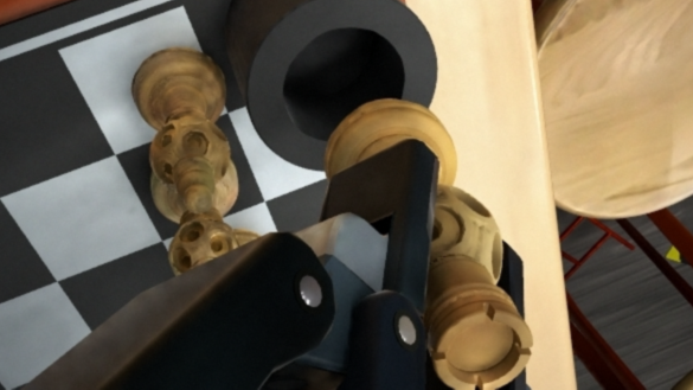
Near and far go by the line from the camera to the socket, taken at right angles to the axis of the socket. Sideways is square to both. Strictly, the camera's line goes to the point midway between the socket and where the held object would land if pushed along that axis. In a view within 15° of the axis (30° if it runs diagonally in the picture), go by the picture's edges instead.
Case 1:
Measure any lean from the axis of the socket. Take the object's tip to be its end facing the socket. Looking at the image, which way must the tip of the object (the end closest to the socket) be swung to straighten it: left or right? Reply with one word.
left

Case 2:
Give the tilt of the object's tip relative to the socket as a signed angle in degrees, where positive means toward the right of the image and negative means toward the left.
+2°

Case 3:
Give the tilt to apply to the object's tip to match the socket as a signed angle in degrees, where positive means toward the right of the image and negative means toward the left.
-2°

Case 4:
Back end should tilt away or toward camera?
away

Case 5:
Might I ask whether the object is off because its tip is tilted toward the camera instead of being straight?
No

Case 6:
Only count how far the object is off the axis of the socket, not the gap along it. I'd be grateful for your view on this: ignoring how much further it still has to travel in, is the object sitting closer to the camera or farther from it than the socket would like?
farther

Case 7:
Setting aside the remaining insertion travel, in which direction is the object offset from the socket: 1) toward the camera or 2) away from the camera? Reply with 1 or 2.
2

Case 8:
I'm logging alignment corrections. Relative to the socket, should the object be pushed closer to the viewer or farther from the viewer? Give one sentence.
It should be pushed closer to the viewer.
